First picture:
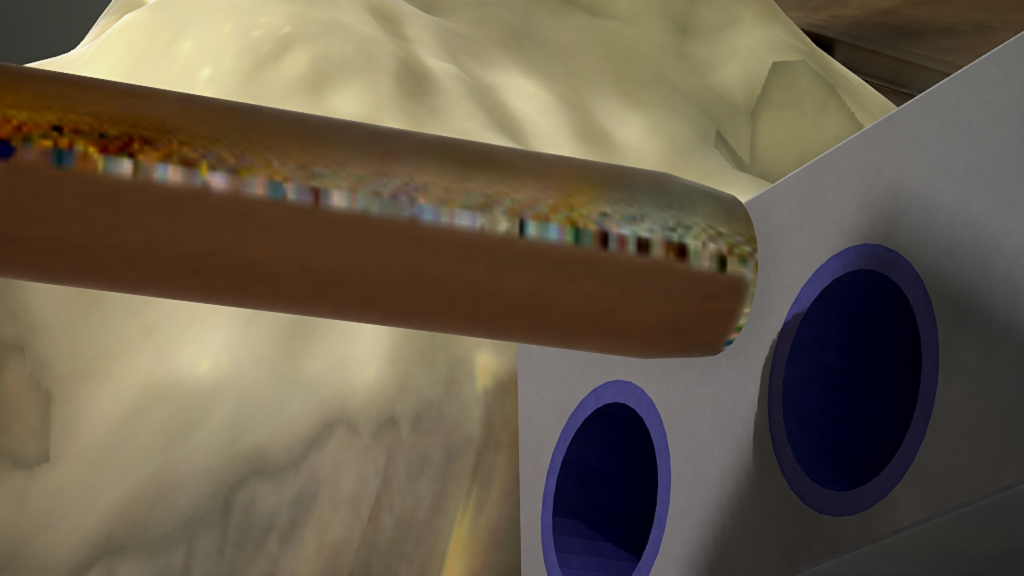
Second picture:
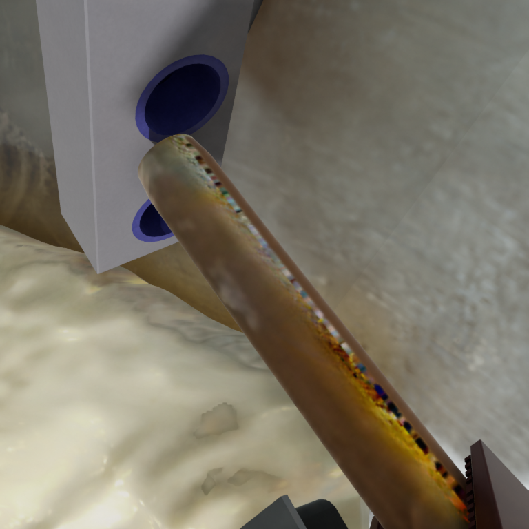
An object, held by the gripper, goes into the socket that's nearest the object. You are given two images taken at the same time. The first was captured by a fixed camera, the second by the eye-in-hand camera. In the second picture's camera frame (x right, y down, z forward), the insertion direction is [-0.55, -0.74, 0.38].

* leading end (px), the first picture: (722, 277)
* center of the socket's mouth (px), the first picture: (849, 381)
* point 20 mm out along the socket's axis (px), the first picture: (734, 359)
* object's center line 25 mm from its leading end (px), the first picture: (573, 257)
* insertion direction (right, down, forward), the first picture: [0.86, 0.17, 0.47]
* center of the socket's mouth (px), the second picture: (183, 101)
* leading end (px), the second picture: (164, 156)
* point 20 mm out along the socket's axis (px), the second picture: (211, 136)
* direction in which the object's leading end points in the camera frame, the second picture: [-0.58, -0.75, 0.33]
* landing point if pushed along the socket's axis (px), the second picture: (144, 128)
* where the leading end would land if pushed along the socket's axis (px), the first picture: (808, 295)
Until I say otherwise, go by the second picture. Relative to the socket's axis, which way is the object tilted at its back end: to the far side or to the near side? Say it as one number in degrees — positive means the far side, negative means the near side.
3
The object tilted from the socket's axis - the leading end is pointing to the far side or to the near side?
near side
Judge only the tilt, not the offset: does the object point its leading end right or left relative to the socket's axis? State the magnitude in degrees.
1° left
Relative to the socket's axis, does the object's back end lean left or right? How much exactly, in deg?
1° right
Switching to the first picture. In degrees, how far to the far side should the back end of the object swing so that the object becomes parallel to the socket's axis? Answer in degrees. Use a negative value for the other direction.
-1
